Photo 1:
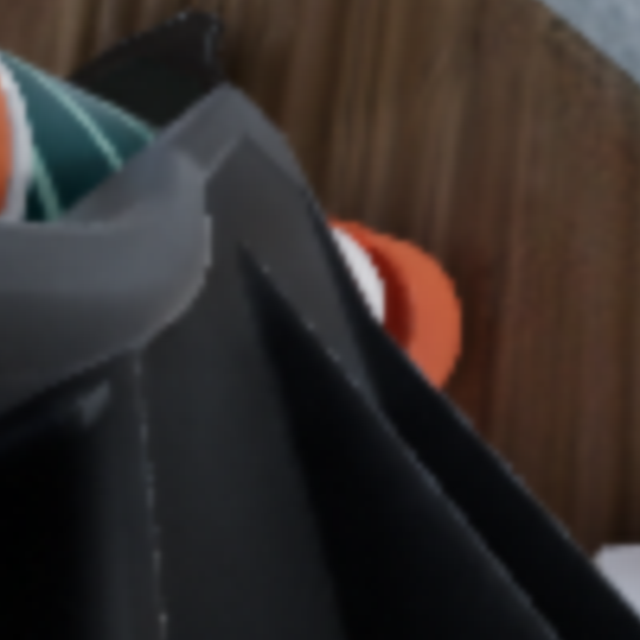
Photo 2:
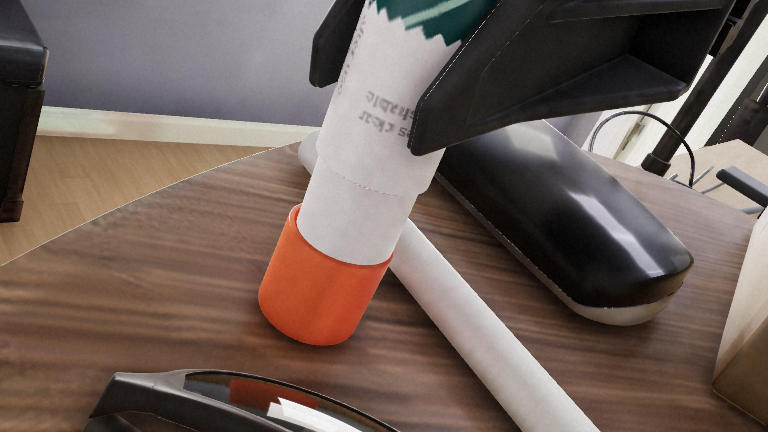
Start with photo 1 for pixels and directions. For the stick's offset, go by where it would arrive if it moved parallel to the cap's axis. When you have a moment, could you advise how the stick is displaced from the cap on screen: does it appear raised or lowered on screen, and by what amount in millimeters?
Raised, 0.7 mm
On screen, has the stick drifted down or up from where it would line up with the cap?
Up
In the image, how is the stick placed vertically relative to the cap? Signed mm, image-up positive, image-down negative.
+0.7 mm
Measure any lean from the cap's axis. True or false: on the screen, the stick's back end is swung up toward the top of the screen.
True
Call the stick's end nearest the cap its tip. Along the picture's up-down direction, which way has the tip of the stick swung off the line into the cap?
Downward
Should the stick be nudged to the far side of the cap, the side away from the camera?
No
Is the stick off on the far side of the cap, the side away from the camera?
Yes
